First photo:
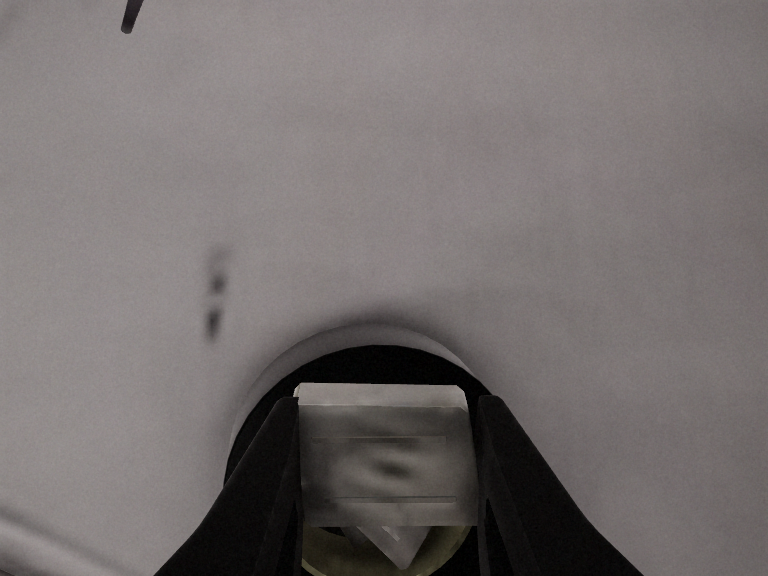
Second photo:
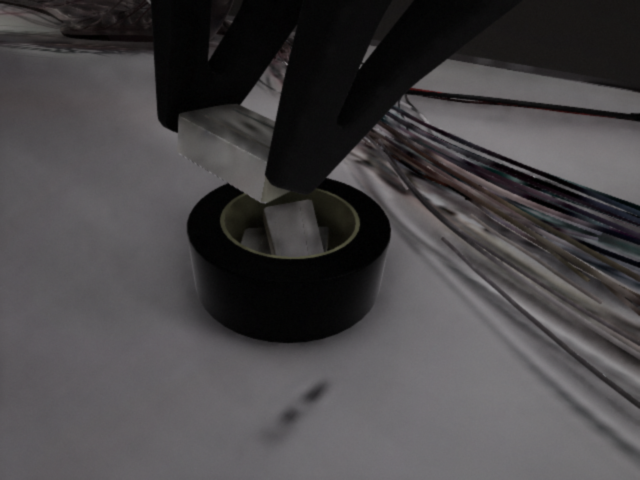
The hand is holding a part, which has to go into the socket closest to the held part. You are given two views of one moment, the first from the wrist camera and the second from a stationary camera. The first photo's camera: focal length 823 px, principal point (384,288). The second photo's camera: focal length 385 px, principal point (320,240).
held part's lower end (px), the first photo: (389,440)
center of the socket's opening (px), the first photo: (377,494)
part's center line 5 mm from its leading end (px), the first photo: (389,455)
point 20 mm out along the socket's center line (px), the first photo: (392,542)
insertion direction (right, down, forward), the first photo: [-0.13, -0.15, 0.98]
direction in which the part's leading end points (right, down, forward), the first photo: [-0.01, -0.29, 0.96]
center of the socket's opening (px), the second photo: (291,216)
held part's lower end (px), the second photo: (244,165)
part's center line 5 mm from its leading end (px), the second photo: (247,143)
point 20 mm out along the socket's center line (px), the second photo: (292,150)
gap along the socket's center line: 22.0 mm
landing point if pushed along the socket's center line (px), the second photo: (248,246)
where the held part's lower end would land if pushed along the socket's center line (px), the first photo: (373,401)

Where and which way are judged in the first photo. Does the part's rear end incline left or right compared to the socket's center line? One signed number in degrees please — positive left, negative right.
9

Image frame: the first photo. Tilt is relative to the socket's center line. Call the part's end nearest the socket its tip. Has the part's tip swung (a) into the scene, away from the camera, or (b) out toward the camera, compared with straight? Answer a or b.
b

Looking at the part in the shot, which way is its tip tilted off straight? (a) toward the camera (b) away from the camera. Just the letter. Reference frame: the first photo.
a

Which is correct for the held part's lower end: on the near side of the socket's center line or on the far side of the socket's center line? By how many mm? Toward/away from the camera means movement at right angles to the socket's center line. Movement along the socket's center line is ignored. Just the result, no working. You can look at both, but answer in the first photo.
17.4 mm to the near side
